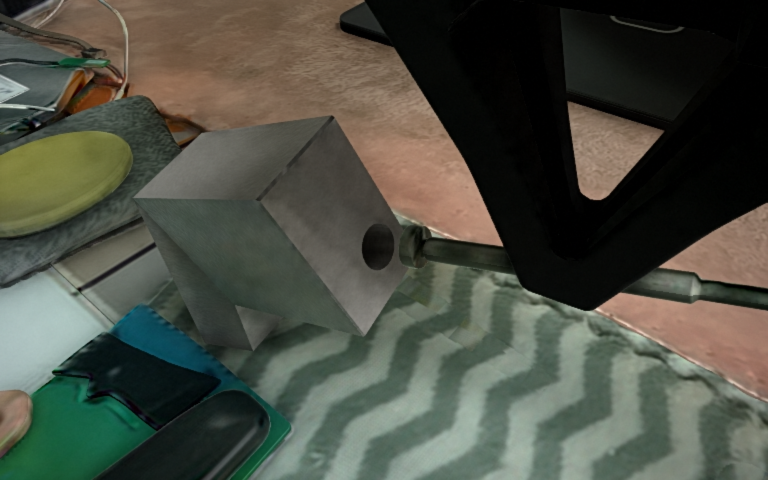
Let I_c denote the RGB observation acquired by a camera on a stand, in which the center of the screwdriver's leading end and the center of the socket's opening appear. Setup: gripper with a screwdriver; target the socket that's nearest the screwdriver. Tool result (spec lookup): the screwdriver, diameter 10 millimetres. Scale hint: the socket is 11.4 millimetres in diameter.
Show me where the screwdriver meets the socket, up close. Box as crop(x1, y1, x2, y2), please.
crop(320, 130, 550, 360)
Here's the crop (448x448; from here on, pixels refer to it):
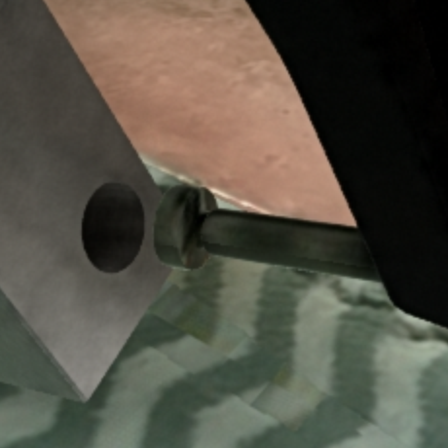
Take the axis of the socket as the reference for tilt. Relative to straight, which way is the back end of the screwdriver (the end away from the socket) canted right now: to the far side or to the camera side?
Far side
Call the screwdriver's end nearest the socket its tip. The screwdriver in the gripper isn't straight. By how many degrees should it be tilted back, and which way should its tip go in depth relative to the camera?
9°, tip away from the camera
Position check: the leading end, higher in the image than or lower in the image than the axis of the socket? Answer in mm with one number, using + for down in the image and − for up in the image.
-0.9
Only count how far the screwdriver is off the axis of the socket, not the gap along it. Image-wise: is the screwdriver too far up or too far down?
Too far up
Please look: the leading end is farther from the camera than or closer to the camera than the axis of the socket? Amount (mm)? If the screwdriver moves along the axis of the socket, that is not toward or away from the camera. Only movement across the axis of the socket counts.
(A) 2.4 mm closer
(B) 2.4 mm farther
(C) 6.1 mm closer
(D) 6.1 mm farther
B
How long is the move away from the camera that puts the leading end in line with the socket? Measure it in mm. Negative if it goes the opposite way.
-2.4
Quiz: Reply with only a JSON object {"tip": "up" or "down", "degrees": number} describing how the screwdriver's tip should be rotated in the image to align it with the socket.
{"tip": "down", "degrees": 3}
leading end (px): [169, 224]
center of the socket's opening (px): [114, 227]
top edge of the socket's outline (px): [118, 180]
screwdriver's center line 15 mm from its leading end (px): [282, 241]
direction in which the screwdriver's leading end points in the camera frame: [-0.83, -0.12, 0.55]
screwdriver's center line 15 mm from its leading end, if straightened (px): [272, 233]
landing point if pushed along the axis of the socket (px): [127, 221]
